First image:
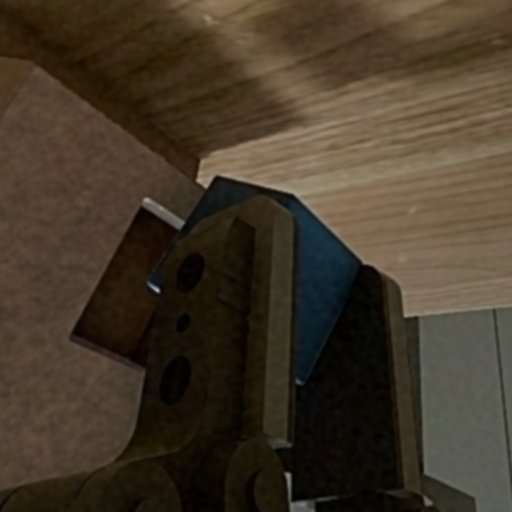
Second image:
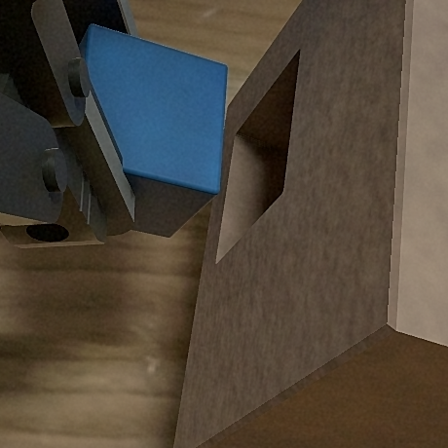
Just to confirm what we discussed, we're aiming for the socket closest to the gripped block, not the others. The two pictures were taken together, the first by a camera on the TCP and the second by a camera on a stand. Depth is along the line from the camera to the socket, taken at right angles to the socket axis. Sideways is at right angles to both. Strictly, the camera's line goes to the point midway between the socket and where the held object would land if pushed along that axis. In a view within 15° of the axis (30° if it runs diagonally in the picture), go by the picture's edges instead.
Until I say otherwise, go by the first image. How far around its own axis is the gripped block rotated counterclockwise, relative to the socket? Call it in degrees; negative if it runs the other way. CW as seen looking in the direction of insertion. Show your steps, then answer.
Across its leading end, its midline runs from (186, 313) to (250, 206)
Matched to the socket, that would run from (190, 316) to (246, 203)
So it's rolled about 6° clockwise
=> -6

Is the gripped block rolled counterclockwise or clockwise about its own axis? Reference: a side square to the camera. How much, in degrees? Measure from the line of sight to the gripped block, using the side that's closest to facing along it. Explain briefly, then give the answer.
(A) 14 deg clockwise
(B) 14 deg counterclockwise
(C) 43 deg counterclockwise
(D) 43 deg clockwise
Across its leading end, its midline runs from (186, 313) to (250, 206)
Square to the camera, that would run from (196, 318) to (241, 200)
So it's rolled about 14° clockwise
=> A

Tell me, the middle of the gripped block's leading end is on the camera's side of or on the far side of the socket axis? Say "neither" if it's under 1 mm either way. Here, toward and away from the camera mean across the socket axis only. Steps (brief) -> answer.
The first image: leading end at (219, 257), socket at (157, 291)
The second image: leading end at (198, 155), socket at (256, 160)
Let g be the gap along the axis, d the offset away from the first image's camera, and s the offset downward in the first image
s ≈ -11.0 mm
In the first image it looks 8.8 mm out along the axis: 0.67 g + 0.74 d + 0.04 s = 8.8
In the second image it looks 10.4 mm out along the axis: 0.96 g + 0.18 d - 0.21 s = 10.4
Solving: g = 7.3 mm, d = 5.8 mm
=> Far side

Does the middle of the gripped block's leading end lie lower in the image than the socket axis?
No

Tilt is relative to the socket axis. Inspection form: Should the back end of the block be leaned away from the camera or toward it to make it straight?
The back end should be leaned 7° away from the camera.
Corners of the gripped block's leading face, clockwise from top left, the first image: (215, 173), (284, 237), (224, 342), (144, 282)
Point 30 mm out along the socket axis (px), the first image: (258, 341)
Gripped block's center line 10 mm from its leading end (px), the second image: (147, 142)
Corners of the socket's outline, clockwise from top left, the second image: (300, 46), (283, 192), (215, 265), (235, 134)
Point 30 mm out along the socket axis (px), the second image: (90, 100)
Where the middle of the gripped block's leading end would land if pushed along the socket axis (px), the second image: (235, 168)
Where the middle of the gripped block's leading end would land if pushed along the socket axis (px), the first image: (197, 249)
